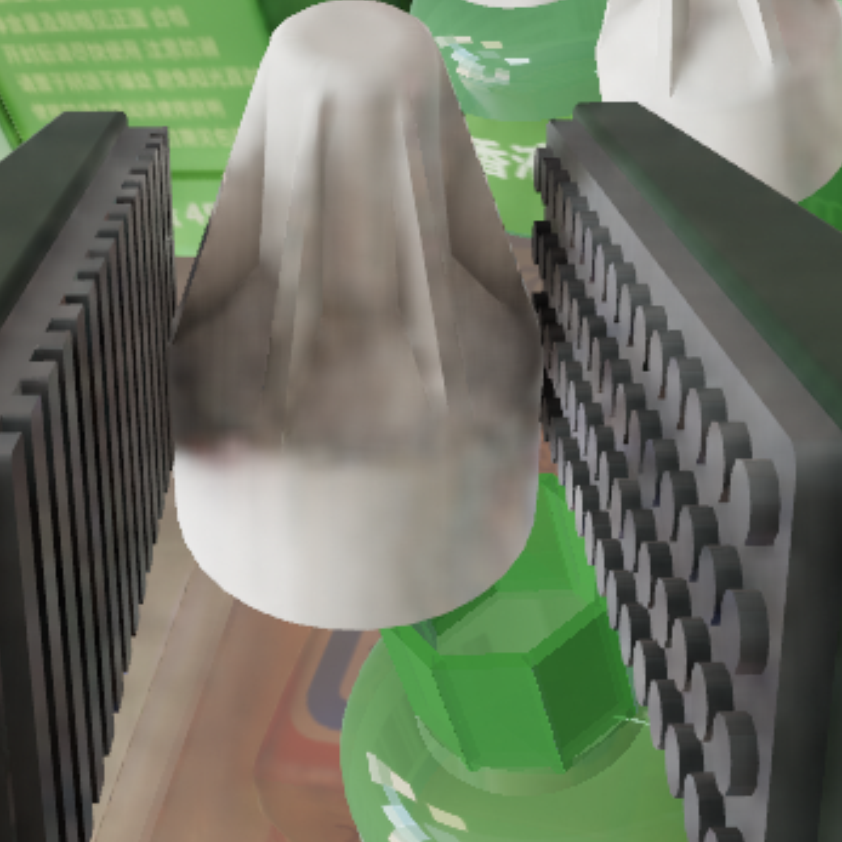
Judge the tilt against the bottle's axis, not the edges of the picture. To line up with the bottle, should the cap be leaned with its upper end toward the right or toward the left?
Its upper end should be leaned toward the left.

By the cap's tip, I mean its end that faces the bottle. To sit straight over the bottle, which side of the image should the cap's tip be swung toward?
Right

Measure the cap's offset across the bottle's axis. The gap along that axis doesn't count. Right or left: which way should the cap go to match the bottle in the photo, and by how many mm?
Right, 8 mm

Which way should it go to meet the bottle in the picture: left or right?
Right

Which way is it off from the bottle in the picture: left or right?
Left

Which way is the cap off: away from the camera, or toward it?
toward

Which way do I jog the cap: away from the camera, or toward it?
away
